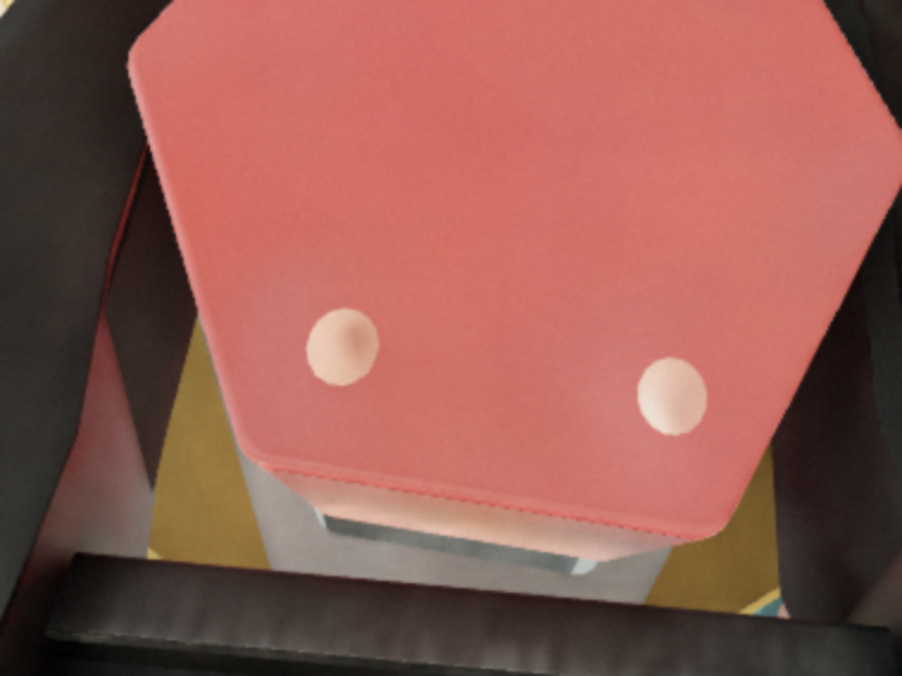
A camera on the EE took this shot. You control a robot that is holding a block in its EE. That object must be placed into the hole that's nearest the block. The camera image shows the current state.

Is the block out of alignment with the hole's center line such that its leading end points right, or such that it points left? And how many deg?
Right, 1.1°
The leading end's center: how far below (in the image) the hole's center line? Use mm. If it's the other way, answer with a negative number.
+0.5
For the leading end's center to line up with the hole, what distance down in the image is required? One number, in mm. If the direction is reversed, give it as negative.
-0.5
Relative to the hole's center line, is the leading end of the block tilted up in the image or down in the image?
Up
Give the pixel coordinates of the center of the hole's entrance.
(483, 309)
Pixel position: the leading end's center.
(495, 267)
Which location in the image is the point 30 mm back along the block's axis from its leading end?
(515, 155)
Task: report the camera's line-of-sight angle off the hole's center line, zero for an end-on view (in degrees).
13.0°
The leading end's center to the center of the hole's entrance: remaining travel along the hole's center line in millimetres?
Hard to tell from nearly end-on: roughly 8 to 21 mm. A side view would settle it.
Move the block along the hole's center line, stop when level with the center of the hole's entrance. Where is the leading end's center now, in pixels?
(484, 315)
